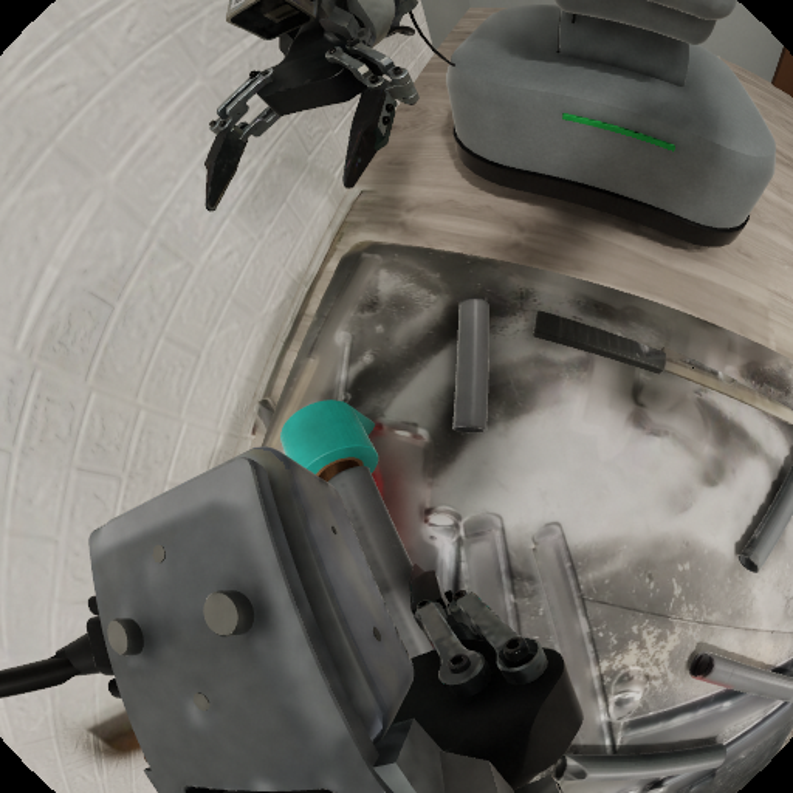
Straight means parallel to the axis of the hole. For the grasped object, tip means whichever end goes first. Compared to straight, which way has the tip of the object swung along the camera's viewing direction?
Toward the camera
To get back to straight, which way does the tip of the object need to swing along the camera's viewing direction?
Away from the camera
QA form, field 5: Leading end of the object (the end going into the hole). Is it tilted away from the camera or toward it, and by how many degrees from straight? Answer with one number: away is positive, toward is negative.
-9°
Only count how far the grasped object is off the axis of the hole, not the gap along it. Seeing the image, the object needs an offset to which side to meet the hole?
The left
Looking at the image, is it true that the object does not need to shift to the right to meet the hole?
Yes
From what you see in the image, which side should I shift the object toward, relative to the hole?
The left
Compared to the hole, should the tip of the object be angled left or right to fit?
Left.
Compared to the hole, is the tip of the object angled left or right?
Right.
